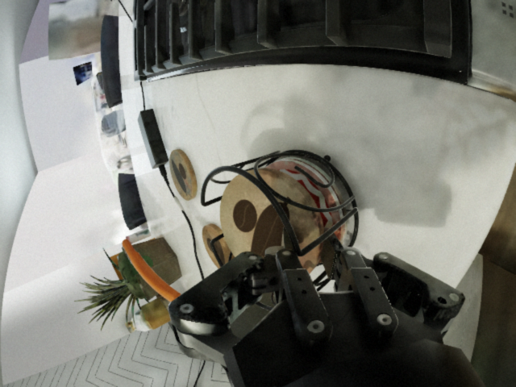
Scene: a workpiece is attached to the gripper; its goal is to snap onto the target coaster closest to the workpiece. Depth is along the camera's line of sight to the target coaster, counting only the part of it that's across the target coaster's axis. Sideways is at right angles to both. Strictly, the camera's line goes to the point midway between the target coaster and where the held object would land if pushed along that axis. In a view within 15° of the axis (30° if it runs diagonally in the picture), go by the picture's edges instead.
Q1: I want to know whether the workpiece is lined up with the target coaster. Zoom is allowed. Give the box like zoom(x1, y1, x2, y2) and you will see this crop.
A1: zoom(210, 100, 430, 320)
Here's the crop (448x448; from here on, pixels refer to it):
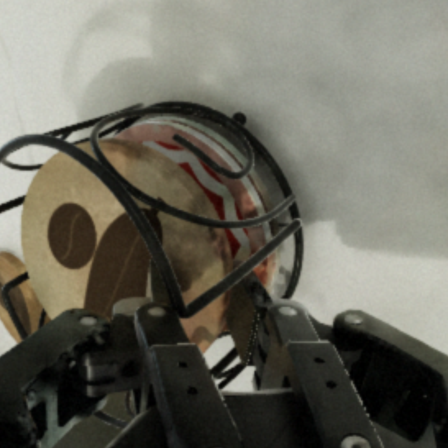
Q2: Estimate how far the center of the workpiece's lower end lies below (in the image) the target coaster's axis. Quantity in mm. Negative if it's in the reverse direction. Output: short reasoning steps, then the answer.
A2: Leading end at (121, 259), target coaster at (167, 235)
Gap along the axis ≈ 28.7 mm
Pushed straight on, it lands at (167, 233)
Its miss has a component of 2.3 px up in the image
Scale that way ≈ 2.25 px/mm
Offset = 2.3 / 2.25 = 1.0 mm
Answer: -1.0
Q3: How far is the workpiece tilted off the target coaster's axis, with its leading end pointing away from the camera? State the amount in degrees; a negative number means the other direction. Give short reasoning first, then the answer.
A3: If it were straight, the workpiece would be seen about 54° from end-on
It's seen about 42° from end-on
Its rear end leans 54 - 42 = 12° toward the camera, so its leading end points away from the camera
Answer: 12
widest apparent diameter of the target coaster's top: 228 px
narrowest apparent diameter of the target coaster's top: 156 px
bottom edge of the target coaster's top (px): (223, 333)
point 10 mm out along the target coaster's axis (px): (152, 244)
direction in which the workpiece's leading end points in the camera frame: [0.62, -0.22, 0.76]
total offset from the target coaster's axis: 1.2 mm
